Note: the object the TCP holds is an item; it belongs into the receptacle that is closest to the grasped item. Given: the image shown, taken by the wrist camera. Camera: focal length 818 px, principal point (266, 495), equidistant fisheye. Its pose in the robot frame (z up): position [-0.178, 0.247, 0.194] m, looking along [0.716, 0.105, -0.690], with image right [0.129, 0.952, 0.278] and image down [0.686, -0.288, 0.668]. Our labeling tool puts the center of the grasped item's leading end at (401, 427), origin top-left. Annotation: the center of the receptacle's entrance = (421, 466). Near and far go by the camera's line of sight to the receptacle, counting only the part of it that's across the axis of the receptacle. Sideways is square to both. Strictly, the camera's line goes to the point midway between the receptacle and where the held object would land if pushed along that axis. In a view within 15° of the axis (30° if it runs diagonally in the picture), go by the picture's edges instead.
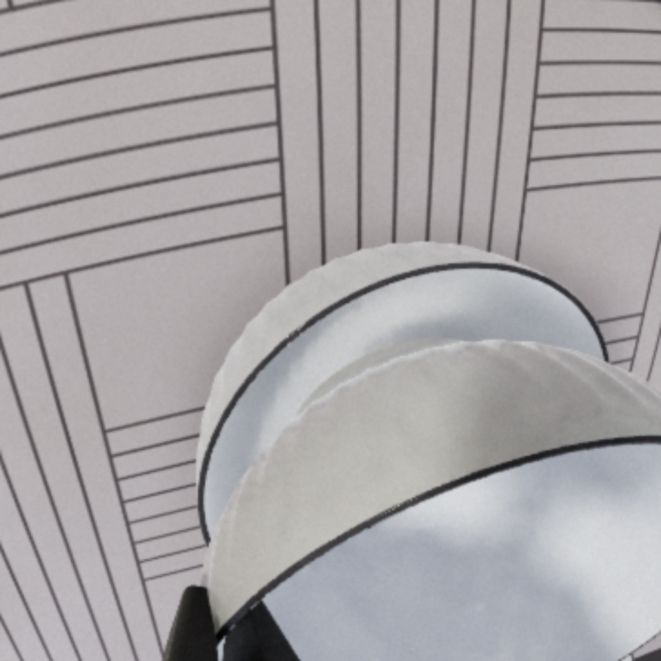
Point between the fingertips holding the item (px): (215, 611)
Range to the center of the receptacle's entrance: 21.0 cm
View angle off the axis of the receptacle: 50 deg
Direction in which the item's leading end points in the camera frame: [-0.22, -0.78, 0.58]
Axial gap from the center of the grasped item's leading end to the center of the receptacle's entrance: 7.7 mm
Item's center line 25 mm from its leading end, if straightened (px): (448, 501)
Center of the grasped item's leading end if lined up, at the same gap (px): (433, 486)
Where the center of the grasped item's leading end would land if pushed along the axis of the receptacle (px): (388, 407)
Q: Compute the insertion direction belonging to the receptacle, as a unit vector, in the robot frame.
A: [0.00, 0.00, -1.00]
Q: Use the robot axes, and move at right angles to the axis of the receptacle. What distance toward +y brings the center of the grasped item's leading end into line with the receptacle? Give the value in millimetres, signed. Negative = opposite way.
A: 8.4
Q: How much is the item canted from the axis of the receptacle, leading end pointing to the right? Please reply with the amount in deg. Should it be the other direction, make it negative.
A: 7
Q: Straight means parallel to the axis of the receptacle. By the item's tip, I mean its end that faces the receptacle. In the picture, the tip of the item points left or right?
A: right
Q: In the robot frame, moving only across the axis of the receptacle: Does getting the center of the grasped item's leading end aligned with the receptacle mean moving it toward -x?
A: No
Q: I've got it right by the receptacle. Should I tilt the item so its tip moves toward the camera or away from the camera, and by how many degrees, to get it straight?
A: Tip away from the camera, 6°
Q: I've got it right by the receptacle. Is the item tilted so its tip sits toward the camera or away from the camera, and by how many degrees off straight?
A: Tip toward the camera, 6°
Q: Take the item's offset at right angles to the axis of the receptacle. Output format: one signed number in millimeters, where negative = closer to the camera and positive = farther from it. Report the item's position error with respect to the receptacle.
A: -24.2
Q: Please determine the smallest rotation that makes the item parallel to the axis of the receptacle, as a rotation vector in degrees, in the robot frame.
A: [-4, -9, 0]
